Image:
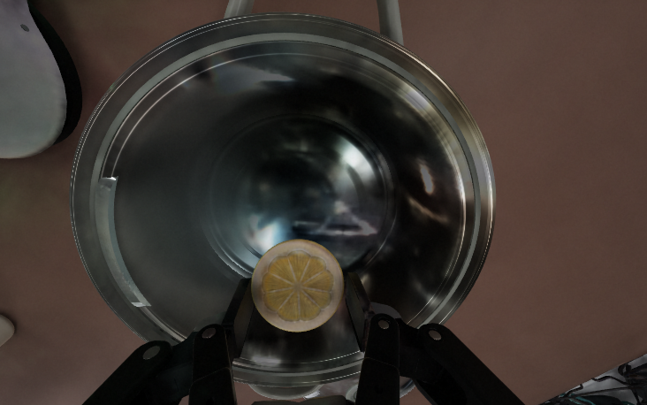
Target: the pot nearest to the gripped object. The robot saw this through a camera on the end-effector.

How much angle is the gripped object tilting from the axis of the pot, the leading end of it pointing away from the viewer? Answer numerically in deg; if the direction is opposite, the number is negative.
21

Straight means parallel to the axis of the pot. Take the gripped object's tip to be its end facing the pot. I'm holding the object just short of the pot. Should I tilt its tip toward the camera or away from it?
Toward the camera.

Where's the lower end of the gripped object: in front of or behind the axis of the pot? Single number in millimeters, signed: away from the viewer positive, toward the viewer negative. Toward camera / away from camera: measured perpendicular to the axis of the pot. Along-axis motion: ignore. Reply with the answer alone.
12.5

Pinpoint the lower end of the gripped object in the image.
(298, 283)

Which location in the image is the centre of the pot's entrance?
(297, 258)

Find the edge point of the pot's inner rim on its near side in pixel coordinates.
(301, 61)

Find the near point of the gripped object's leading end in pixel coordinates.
(299, 238)

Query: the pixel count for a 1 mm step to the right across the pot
1.5

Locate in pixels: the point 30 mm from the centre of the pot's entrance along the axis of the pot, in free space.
(296, 291)

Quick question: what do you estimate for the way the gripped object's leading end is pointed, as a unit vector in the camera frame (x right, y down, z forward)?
[-0.04, -0.03, 1.00]

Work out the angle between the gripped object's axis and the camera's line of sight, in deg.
21

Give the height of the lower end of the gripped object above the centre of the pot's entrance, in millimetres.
10.6

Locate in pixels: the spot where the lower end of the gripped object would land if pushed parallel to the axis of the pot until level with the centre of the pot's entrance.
(298, 273)

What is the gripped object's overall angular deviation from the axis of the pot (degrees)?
21
